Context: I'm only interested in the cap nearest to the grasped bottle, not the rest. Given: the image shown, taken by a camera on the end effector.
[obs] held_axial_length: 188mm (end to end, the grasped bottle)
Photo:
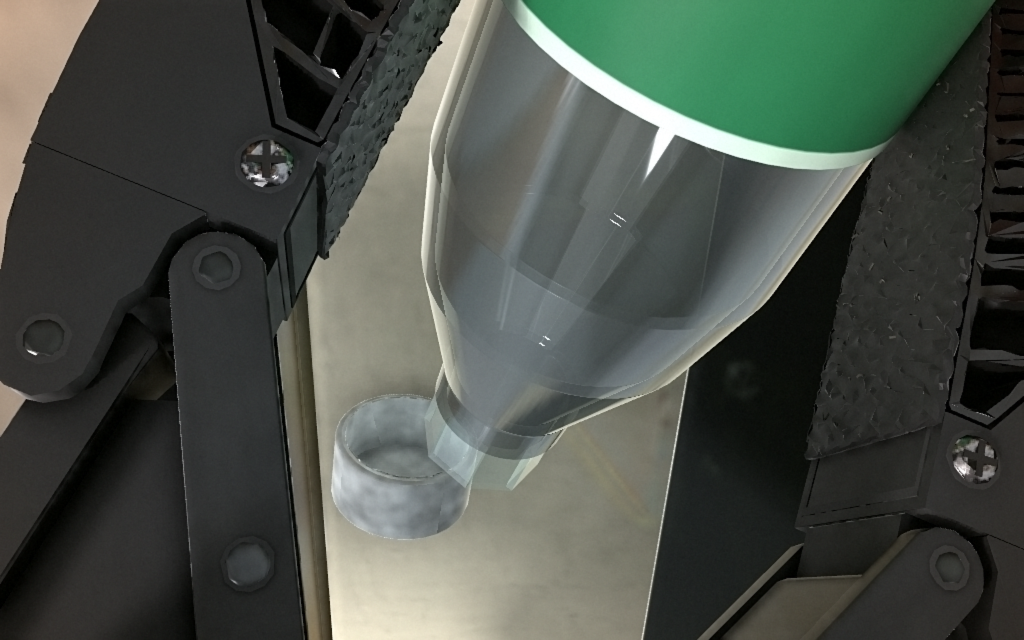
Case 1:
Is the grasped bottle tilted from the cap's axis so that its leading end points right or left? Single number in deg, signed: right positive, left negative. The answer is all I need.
-11
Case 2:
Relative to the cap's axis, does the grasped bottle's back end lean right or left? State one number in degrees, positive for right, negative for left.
+11
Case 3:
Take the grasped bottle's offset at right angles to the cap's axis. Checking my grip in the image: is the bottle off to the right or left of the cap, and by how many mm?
Right, 14.5 mm
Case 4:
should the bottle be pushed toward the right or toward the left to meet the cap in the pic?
toward the left
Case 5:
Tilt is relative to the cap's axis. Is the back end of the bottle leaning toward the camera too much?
Yes
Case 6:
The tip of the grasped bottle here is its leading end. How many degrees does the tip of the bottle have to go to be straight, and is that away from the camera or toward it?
12°, toward the camera
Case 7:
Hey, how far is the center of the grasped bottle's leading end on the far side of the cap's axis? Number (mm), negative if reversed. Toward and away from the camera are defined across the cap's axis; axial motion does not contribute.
-6.4
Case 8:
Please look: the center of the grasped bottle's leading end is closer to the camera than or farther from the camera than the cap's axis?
Closer
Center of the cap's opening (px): (407, 436)
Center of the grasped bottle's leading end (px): (481, 441)
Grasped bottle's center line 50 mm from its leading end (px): (575, 259)
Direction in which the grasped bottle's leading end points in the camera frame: [-0.32, 0.66, 0.67]
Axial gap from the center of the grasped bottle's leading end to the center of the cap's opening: 6.8 mm
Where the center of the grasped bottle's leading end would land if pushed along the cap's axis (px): (476, 467)
